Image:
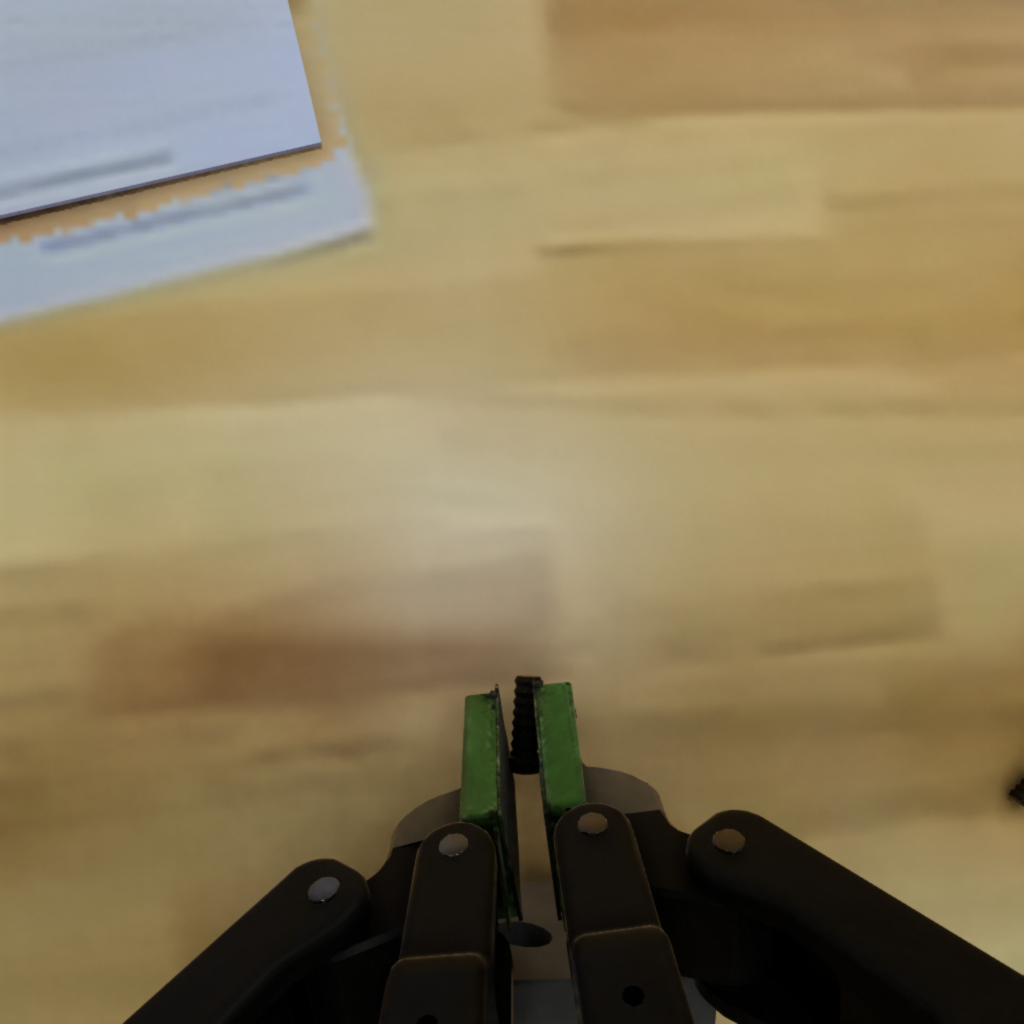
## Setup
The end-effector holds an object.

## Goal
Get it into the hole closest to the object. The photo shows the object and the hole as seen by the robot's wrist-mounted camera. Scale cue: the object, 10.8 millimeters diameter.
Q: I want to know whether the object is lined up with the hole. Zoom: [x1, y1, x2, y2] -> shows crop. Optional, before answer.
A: [220, 604, 640, 1024]
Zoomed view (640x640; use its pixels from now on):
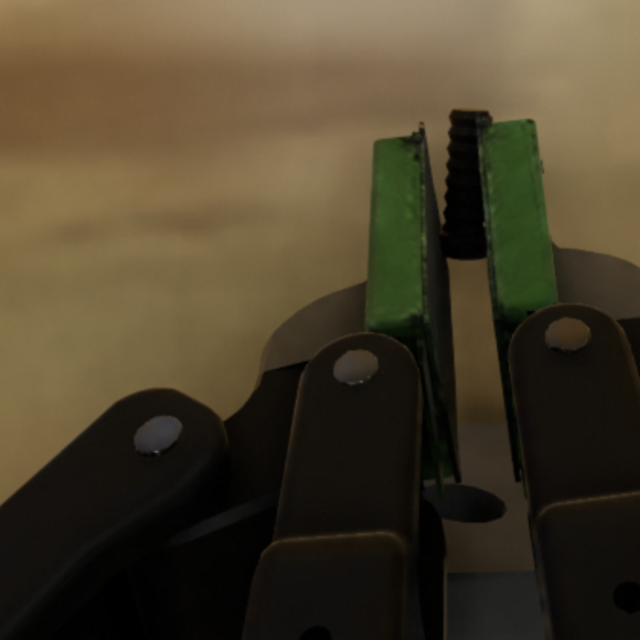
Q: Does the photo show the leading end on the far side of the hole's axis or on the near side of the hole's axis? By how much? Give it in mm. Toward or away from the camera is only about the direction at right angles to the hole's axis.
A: 7.9 mm to the near side
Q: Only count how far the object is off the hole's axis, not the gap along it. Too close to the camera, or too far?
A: Too close.
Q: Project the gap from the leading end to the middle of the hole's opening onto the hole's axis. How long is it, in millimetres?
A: 33.6 mm
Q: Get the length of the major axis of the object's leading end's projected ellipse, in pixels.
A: 69
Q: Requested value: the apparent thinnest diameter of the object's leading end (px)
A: 13
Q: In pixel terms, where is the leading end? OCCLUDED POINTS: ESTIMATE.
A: (462, 257)
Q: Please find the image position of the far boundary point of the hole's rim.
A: (462, 484)
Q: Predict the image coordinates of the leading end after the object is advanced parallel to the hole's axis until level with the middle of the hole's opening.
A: (434, 523)
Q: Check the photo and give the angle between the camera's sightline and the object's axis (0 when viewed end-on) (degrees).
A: 79
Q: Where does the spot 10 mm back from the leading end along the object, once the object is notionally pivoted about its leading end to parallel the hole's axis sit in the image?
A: (470, 181)
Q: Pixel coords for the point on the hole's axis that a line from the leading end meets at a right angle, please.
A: (486, 249)
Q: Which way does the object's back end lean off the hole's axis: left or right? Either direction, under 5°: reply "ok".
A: ok
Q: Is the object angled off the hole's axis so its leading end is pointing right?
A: Yes
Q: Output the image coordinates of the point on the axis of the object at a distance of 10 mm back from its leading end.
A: (466, 180)
